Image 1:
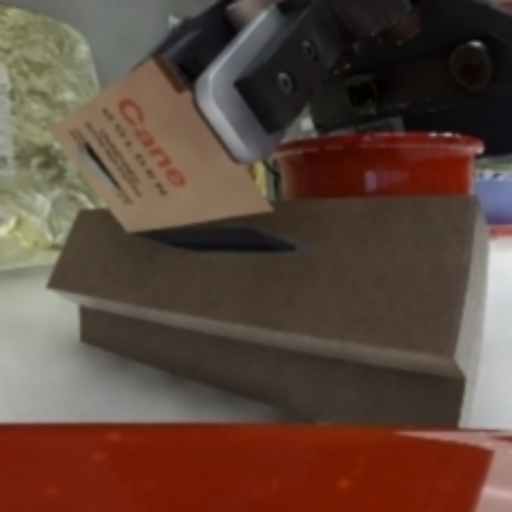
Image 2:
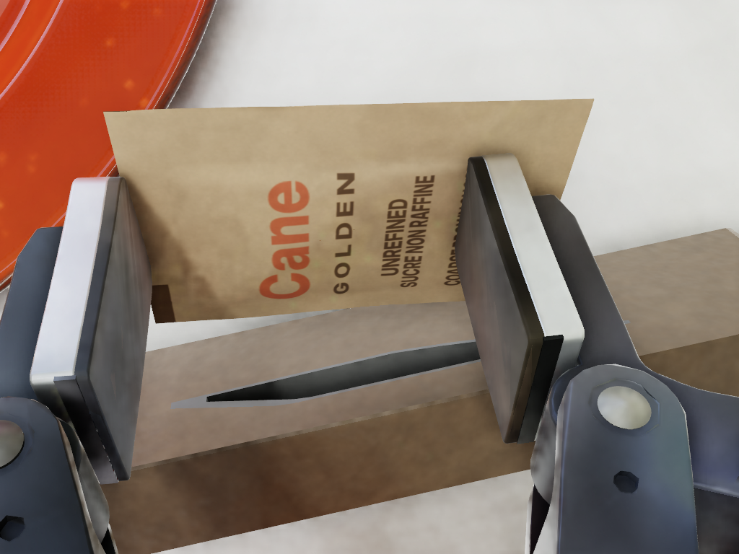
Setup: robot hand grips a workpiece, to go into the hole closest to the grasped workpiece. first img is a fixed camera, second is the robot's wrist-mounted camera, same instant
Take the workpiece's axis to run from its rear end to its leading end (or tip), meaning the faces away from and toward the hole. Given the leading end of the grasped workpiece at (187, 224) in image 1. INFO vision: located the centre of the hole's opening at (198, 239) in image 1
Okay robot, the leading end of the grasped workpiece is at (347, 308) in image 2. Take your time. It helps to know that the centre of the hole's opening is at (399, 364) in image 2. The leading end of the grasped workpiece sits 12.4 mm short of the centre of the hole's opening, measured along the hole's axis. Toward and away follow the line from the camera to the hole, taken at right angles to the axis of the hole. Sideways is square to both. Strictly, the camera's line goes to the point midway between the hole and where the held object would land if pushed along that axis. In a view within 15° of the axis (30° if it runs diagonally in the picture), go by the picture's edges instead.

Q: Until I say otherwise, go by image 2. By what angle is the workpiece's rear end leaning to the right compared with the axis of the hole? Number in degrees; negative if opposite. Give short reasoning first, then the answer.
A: Leading end at (347, 308)
30 mm back along its center line: (354, 176)
If it were straight, that would be at (312, 142)
The difference has a component of 35.0 px to the right
At about 6.79 px/mm, that's 35.0 / 6.79 = 5.2 mm
Its rear end leans asin(5.2 / 30) = 10° that way, so its leading end points to the left
=> 10
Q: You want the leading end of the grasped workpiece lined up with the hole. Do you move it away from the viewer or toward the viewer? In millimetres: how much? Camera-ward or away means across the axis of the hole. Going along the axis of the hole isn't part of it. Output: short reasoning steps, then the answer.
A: Image 2: leading end at (347, 308), hole at (399, 364)
Image 1: leading end at (187, 224), hole at (198, 239)
Let g be the gap along the axis, d the offset away from image 2's camera, and s the offset to the right in image 2
s ≈ -7.0 mm
In image 2 it looks 10.8 mm out along the axis: 0.82 g + 0.57 d + 0.02 s = 10.8
In image 1 it looks -1.6 mm across the axis (down is positive): 0.92 d + 0.39 s = -1.6
Solving: g = 12.5 mm, d = 1.2 mm
=> 1.2 mm toward
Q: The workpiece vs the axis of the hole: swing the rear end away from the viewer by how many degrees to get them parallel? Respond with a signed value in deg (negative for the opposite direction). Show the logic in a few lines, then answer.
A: If it were straight, the workpiece would be seen about 60° from end-on
It's seen about 39° from end-on
Its rear end leans 60 - 39 = 21° toward the viewer, so its leading end points away from the viewer
=> 21
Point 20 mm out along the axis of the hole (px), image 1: (154, 206)
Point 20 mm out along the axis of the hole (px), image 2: (381, 265)
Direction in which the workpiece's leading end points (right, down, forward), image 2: [-0.05, 0.66, 0.75]
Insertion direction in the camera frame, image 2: [0.17, 0.87, 0.47]
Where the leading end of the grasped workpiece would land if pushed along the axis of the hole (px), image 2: (360, 367)
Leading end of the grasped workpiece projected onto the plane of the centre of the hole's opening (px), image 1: (214, 244)
